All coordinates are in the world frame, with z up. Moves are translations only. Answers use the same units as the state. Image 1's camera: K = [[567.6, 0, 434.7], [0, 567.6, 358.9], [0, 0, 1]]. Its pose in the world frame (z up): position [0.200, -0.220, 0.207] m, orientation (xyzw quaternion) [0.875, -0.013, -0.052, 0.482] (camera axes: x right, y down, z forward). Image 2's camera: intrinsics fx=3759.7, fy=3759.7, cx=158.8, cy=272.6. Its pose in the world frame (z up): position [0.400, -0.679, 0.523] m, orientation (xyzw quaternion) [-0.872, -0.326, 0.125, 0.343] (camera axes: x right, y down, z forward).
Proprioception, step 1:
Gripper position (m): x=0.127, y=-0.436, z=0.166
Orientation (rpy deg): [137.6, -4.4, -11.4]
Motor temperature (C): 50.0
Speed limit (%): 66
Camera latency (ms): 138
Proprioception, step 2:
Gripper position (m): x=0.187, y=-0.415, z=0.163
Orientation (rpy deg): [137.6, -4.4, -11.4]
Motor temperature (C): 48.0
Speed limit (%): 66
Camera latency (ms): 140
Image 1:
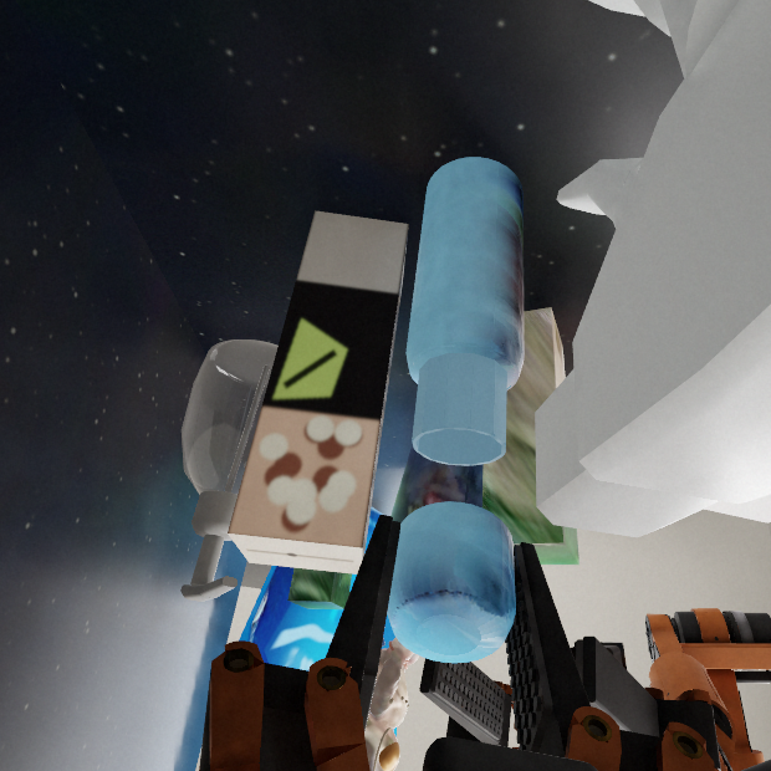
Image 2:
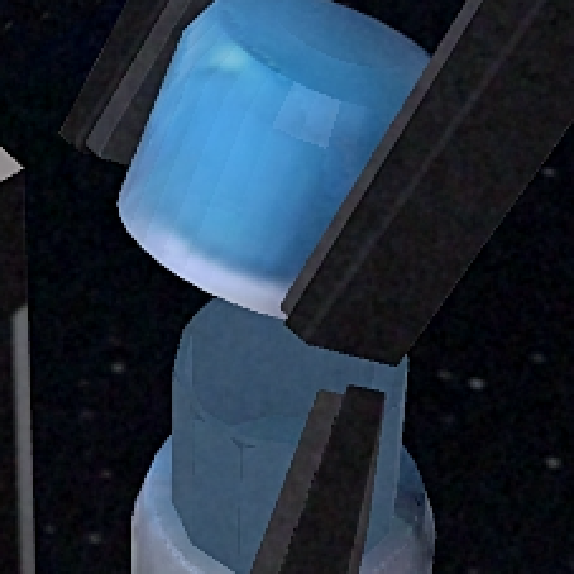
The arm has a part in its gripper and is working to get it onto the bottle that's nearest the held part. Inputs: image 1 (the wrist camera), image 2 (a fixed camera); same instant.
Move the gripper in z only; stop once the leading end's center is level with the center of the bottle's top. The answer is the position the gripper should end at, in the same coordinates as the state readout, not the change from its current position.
x=0.187, y=-0.415, z=0.132
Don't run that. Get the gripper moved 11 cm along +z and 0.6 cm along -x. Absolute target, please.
x=0.181, y=-0.415, z=0.273
